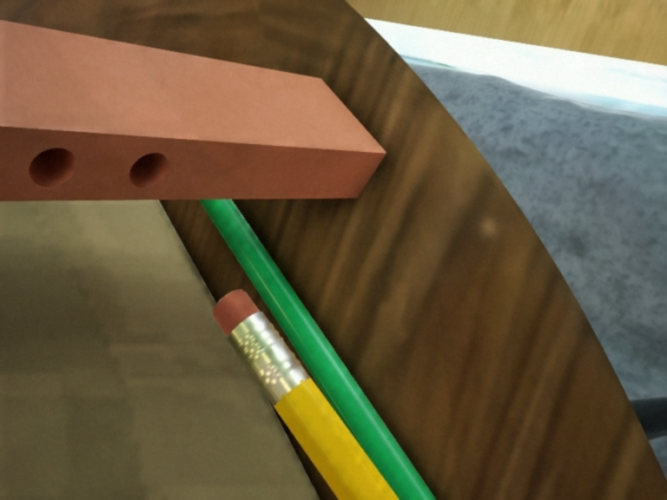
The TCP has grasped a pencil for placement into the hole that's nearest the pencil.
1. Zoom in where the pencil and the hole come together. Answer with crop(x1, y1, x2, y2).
crop(0, 100, 400, 500)
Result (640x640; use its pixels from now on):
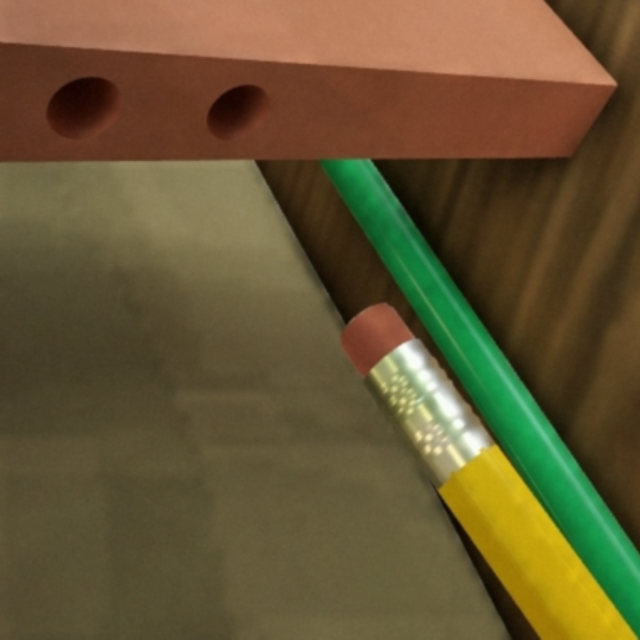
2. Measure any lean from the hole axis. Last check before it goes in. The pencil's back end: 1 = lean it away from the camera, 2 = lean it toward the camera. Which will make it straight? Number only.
2
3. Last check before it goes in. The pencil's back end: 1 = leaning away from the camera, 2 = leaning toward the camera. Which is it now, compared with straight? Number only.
1
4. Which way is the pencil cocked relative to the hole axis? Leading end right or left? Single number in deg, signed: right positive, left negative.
-5
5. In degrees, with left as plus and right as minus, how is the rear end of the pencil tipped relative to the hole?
-5°
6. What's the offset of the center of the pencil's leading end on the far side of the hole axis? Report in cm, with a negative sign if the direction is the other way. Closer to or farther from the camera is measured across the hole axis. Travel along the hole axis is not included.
-0.02
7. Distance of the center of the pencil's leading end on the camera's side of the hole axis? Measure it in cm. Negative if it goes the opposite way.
0.02
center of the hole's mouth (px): x=238, y=113
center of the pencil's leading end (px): x=361, y=319
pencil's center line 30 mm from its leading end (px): x=538, y=566
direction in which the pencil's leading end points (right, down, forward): [-0.60, -0.75, 0.26]
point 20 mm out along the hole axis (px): x=307, y=232
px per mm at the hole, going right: 8.6
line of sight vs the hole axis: 46 degrees
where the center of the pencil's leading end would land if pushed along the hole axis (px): x=240, y=111
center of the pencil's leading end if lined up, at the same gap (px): x=358, y=321
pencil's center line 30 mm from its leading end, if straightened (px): x=510, y=577
